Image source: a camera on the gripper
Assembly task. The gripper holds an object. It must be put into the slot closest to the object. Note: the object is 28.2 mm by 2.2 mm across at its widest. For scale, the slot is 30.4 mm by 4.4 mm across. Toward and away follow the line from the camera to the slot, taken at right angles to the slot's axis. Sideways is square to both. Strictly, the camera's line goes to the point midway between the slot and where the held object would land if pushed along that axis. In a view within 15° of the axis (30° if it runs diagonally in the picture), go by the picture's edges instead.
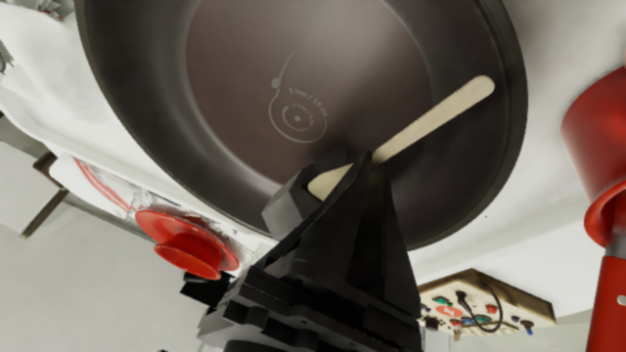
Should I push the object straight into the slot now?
Not yet. Twist the object 7° clockwise, as seen from its tail end. Then guide it straight in.

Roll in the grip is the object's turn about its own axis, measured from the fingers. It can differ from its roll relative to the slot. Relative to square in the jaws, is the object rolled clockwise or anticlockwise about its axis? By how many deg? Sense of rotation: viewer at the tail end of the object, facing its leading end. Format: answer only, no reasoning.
1° clockwise

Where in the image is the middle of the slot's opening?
(317, 197)

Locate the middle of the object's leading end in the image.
(318, 197)

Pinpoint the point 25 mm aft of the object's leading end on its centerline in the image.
(338, 184)

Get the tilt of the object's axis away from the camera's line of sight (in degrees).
40

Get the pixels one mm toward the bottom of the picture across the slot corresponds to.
1.3

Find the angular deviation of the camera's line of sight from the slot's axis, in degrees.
40

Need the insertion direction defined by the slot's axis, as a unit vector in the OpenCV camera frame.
[-0.52, 0.42, 0.74]

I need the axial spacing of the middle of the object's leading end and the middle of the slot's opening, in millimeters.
1

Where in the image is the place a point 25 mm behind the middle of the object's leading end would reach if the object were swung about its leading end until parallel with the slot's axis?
(338, 184)

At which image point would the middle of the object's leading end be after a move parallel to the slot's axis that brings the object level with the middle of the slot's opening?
(318, 197)

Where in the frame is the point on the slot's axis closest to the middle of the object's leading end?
(317, 196)

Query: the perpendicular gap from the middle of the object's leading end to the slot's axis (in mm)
1
